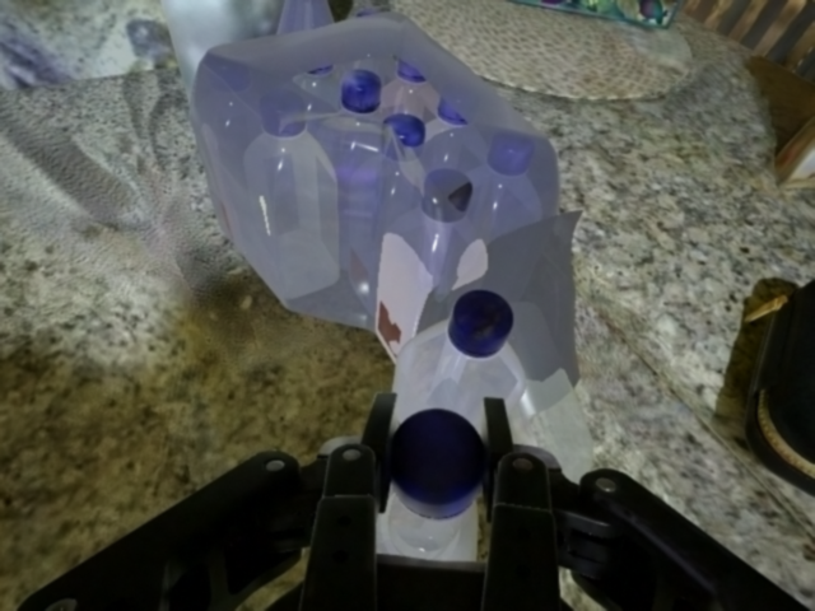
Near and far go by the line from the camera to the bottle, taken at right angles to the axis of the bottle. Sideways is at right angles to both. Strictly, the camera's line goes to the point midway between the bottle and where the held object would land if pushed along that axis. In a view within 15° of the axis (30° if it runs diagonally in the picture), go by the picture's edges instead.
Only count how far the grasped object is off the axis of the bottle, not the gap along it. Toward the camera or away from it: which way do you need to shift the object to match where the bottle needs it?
Toward

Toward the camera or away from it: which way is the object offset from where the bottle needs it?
Away

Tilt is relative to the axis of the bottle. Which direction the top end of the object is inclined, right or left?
It is inclined to the left.
